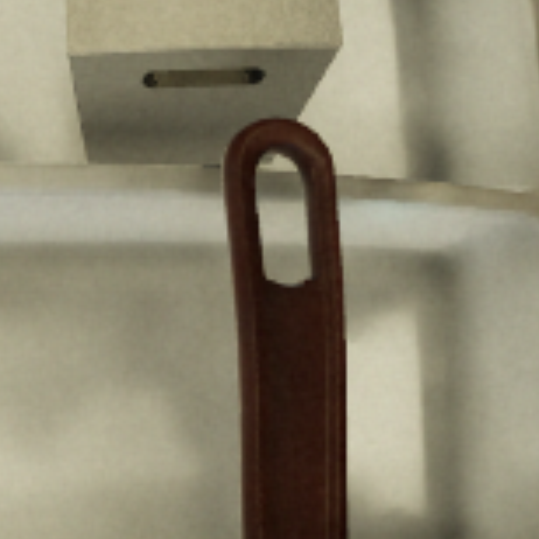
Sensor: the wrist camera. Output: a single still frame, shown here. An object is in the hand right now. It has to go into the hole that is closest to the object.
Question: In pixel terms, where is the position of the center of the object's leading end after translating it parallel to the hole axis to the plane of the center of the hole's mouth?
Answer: (270, 76)
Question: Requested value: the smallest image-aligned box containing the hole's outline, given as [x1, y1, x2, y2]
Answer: [141, 67, 268, 88]
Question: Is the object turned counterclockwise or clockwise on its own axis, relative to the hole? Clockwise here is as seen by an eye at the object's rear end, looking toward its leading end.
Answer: Clockwise
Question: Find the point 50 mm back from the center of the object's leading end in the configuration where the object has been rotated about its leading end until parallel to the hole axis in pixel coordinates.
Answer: (293, 402)
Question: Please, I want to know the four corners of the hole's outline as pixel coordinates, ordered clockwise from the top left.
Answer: (142, 71), (268, 67), (261, 85), (141, 88)
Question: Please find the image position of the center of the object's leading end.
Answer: (274, 118)
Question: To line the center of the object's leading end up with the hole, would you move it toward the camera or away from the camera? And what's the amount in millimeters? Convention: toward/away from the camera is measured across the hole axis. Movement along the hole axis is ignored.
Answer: Toward, 1.7 mm
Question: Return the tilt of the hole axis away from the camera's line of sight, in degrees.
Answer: 71 deg
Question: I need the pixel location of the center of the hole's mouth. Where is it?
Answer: (203, 78)
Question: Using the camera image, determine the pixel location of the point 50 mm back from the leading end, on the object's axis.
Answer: (291, 403)
